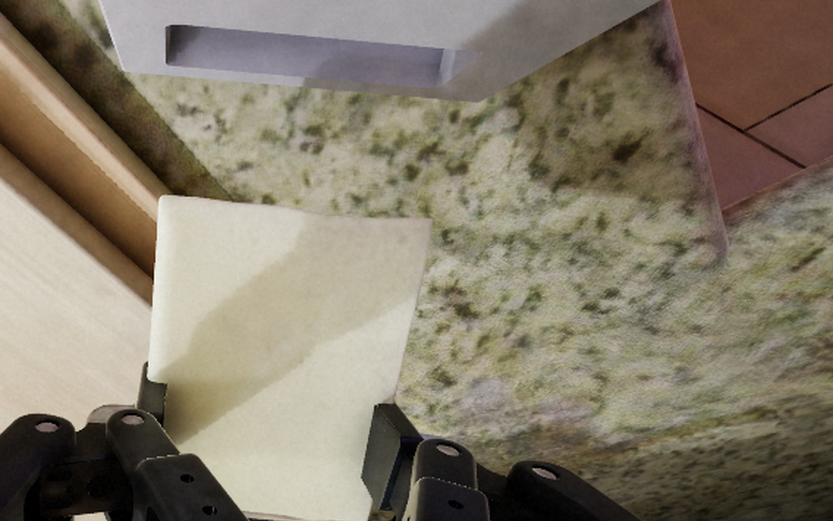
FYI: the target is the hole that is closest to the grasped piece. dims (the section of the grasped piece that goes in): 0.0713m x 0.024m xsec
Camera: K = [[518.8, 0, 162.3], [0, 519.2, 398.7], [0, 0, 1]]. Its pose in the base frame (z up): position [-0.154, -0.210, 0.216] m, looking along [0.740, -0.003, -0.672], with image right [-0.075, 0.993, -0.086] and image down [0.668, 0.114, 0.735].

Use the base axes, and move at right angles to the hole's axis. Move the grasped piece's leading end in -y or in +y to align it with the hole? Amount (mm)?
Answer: -y, 0.9 mm

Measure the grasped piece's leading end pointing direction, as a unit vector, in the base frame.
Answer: [-0.84, -0.02, -0.53]

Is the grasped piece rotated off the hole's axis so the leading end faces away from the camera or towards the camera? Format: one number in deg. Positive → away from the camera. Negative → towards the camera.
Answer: -1

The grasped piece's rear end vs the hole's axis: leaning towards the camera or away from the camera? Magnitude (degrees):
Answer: away, 1°

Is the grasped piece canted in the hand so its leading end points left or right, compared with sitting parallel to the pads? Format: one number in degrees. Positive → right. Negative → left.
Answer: 0

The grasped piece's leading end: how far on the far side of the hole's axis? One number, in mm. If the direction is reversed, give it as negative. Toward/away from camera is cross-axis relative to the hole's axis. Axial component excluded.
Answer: 5.1

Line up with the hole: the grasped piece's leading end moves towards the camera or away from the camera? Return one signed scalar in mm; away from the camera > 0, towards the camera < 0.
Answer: -5.1

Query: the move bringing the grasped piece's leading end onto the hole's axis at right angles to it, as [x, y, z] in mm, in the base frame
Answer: [-2.7, -0.9, 4.2]

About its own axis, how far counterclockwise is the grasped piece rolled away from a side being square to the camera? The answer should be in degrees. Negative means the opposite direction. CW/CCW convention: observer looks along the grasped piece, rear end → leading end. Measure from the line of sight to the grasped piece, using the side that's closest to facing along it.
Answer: -10

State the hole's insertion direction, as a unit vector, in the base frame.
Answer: [-0.84, -0.02, -0.55]

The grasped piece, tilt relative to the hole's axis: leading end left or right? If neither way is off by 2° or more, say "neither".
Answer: neither

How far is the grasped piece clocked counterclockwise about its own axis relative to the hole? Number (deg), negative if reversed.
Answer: -1

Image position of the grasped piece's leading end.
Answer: (288, 209)

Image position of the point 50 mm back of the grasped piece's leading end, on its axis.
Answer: (263, 387)

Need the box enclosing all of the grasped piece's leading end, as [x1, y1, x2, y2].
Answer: [159, 193, 437, 223]

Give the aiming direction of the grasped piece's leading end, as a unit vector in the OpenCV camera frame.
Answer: [0.09, -0.96, -0.27]

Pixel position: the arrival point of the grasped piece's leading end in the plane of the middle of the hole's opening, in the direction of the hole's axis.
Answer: (310, 66)

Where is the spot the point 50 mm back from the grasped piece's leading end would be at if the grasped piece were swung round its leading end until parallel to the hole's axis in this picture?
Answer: (262, 387)
